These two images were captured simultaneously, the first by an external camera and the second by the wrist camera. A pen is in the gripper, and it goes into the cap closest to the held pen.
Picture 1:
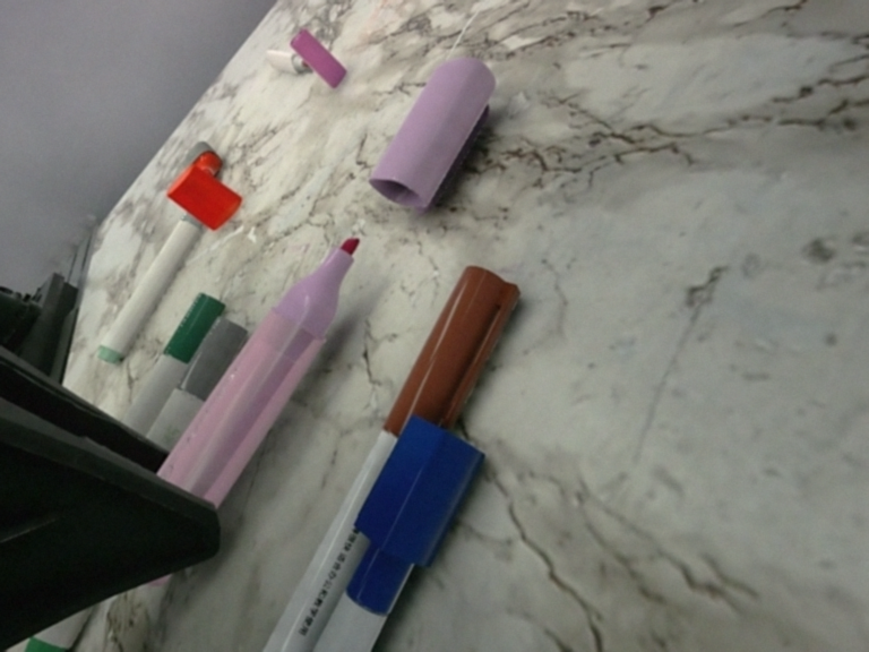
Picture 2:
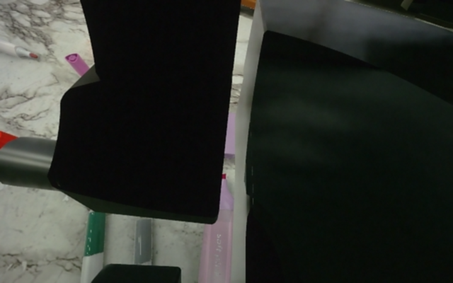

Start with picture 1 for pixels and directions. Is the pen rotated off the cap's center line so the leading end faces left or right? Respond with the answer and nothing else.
Right
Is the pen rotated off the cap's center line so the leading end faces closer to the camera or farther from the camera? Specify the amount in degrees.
Farther, 1 degree
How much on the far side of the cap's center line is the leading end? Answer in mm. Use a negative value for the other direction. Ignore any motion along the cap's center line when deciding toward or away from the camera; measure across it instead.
3.0
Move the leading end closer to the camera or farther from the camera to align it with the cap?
Closer
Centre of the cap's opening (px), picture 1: (397, 193)
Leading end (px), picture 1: (355, 237)
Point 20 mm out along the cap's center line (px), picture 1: (363, 250)
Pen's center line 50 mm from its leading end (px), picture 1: (260, 380)
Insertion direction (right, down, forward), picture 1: [0.49, -0.87, 0.11]
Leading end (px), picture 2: (223, 173)
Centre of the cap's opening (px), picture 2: (229, 155)
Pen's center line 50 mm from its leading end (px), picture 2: (219, 234)
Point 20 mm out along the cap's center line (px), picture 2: (228, 176)
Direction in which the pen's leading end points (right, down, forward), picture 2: [0.07, -0.91, 0.40]
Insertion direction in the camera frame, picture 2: [0.07, -0.93, 0.35]
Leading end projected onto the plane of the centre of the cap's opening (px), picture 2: (225, 154)
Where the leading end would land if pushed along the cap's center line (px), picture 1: (385, 188)
